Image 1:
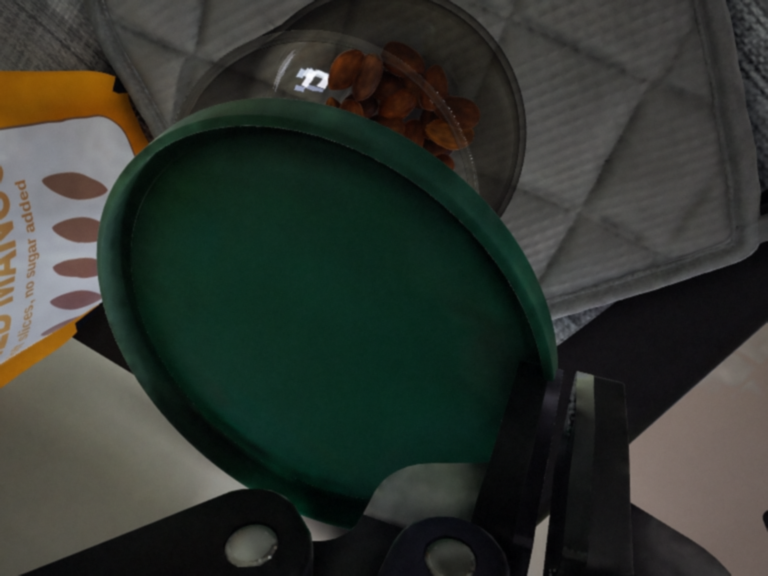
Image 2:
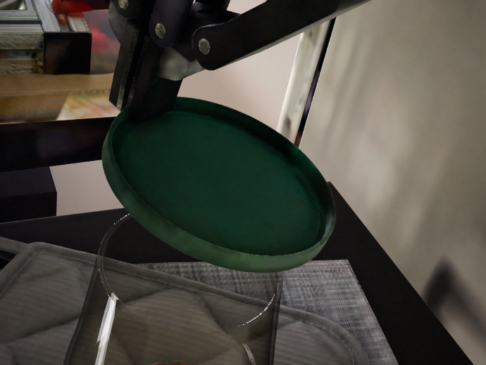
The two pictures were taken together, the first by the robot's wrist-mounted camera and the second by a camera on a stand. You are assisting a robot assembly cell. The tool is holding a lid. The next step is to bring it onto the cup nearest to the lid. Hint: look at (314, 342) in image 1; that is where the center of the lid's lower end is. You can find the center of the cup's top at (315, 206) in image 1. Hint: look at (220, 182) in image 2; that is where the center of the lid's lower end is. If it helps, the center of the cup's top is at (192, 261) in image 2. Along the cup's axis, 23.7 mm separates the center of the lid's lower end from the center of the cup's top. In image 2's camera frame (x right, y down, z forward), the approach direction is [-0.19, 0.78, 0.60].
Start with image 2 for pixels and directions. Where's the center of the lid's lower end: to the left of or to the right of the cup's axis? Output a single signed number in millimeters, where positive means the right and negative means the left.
4.4
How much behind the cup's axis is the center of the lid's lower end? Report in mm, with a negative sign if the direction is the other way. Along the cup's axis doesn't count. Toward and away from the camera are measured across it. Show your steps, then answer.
Image 2: leading end at (220, 182), cup at (192, 261)
Image 1: leading end at (314, 342), cup at (315, 206)
Let g be the gap along the axis, d the offset away from image 2's camera, and s the offset to the right in image 2
s ≈ 4.4 mm
In image 2 it looks 30.8 mm out along the axis: 0.72 g + 0.7 d - 0.01 s = 30.8
In image 1 it looks 18.1 mm across the axis (down is positive): 0.97 d - 0.25 s = 18.1
Solving: g = 23.6 mm, d = 19.8 mm
Answer: 19.8
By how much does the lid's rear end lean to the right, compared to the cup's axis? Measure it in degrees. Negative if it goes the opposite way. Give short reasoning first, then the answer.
Leading end at (220, 182)
10 mm back along its center line: (230, 162)
If it were straight, that would be at (225, 161)
The difference has a component of 6.0 px to the right
At about 2.73 px/mm, that's 6.0 / 2.73 = 2.2 mm
Its rear end leans asin(2.2 / 10) = 13° that way, so its leading end points to the left
Answer: 13
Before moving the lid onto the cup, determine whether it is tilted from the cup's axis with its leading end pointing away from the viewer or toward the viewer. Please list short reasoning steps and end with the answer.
If it were straight, the lid would be seen about 53° from end-on
It's seen about 56° from end-on
Its rear end leans 56 - 53 = 3° away from the viewer, so its leading end points toward the viewer
Answer: toward
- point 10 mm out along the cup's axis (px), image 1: (300, 221)
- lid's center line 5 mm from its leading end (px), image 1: (302, 358)
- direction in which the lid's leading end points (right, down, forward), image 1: [0.35, -0.52, 0.78]
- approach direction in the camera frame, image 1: [0.19, -0.41, 0.89]
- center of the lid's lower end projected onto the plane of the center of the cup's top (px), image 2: (210, 229)
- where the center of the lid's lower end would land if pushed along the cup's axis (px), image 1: (345, 290)
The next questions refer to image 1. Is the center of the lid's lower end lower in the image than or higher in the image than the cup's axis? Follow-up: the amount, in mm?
lower, 19.4 mm
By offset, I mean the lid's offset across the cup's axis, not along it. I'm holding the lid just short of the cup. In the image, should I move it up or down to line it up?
up
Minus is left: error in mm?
6.1 mm
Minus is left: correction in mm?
-6.1 mm
